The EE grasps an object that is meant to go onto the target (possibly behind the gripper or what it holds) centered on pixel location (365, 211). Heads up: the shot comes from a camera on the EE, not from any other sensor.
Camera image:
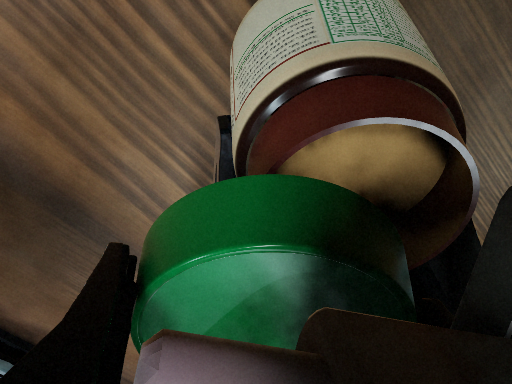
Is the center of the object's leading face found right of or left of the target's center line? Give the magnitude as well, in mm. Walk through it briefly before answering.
Leading end at (272, 271), target at (365, 211)
Gap along the axis ≈ 9.7 mm
Pushed straight on, it lands at (269, 243)
Its miss has a component of 100.4 px left
Scale that way ≈ 3.79 px/mm
Offset = 100.4 / 3.79 = 26.5 mm
=> left, 26.5 mm

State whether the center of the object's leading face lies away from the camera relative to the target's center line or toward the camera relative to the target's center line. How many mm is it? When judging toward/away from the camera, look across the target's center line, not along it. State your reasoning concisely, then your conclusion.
Leading end at (272, 271), target at (365, 211)
Gap along the axis ≈ 9.7 mm
Pushed straight on, it lands at (269, 243)
Its miss has a component of 14.3 px away from the camera
Scale that way ≈ 2.61 px/mm
Offset = 14.3 / 2.61 = 5.5 mm
=> away, 5.5 mm

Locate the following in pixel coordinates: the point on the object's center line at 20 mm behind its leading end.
(272, 338)

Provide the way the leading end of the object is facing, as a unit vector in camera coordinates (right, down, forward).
[0.02, -0.69, 0.73]

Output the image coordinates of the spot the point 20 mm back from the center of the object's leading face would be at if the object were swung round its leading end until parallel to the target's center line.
(279, 337)
